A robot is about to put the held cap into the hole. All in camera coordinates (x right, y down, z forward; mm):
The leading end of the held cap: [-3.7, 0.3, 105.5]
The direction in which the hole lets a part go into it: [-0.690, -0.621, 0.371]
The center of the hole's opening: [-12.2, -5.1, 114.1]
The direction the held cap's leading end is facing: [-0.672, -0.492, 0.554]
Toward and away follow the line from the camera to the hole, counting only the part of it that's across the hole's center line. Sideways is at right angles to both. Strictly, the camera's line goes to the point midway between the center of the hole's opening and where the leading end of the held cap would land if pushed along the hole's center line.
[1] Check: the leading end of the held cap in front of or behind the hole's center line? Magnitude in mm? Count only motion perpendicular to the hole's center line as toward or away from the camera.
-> 4.3 mm in front
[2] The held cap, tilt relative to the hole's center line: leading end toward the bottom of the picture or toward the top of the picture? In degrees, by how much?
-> 4° down
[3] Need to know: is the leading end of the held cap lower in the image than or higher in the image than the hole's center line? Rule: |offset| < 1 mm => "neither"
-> higher
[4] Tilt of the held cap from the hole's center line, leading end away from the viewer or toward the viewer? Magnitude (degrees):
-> 12° away
